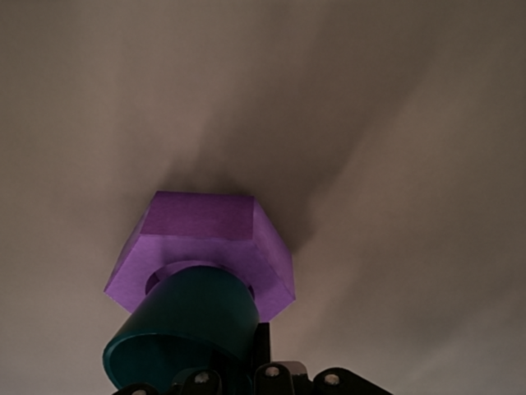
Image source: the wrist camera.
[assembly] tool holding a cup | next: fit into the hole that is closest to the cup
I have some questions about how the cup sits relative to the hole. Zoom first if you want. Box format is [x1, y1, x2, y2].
[80, 175, 300, 395]
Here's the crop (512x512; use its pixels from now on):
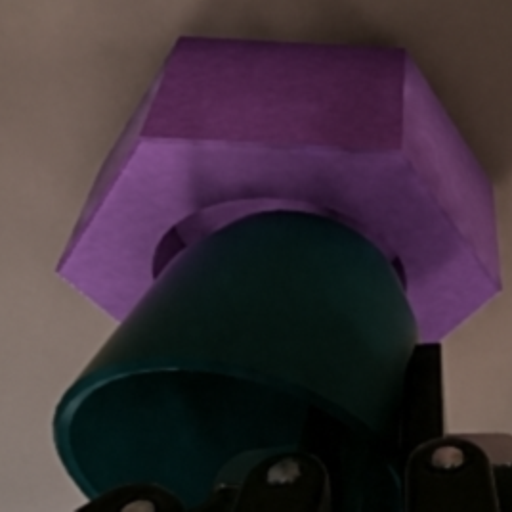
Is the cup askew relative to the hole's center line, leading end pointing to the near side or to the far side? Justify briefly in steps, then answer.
If it were straight, the cup would be seen about 55° from end-on
It's seen about 51° from end-on
Its tail end leans 55 - 51 = 4° to the near side, so its leading end points to the far side
So: far side
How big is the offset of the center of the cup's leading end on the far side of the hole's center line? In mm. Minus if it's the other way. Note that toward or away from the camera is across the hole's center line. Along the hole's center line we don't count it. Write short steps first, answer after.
Leading end at (303, 285), hole at (280, 283)
Gap along the axis ≈ 5.8 mm
Pushed straight in, it lands at (306, 263)
Its miss has a component of 22.8 px to the near side
Scale that way ≈ 2.69 px/mm
Offset = 22.8 / 2.69 = 8.5 mm
So: -8.5
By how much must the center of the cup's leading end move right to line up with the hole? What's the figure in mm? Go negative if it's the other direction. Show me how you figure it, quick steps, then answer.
Leading end at (303, 285), hole at (280, 283)
Gap along the axis ≈ 5.8 mm
Pushed straight in, it lands at (306, 263)
Its miss has a component of 22.8 px right
Scale that way ≈ 4.42 px/mm
Offset = 22.8 / 4.42 = 5.2 mm
So: -5.2
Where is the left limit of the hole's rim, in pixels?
(151, 268)
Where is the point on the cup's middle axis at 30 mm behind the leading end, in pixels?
(259, 408)
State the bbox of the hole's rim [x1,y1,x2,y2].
[151, 199, 405, 352]
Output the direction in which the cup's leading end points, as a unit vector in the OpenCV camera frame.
[0.14, -0.52, 0.84]
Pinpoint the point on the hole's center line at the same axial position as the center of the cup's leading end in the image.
(277, 305)
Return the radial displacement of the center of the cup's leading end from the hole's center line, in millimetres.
9.9 mm
